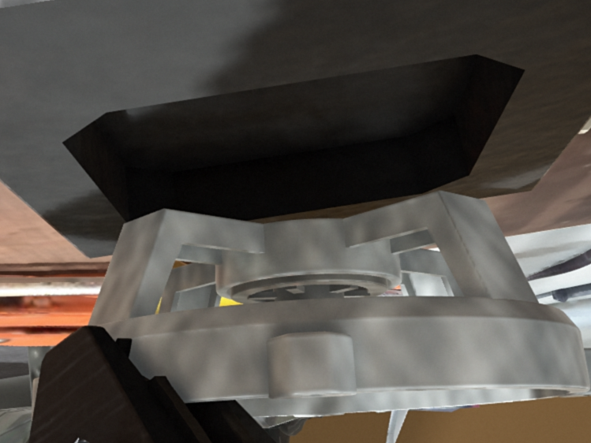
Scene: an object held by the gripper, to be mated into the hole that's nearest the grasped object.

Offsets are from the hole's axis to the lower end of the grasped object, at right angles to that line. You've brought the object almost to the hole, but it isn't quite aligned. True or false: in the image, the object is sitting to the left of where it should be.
True

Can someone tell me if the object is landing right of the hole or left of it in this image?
It's landing left of it.

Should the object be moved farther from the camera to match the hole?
No

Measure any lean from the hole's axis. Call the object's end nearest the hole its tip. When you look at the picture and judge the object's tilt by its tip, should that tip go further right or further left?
The tip should go further left.

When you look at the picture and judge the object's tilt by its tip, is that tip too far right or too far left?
The tip is too far right.
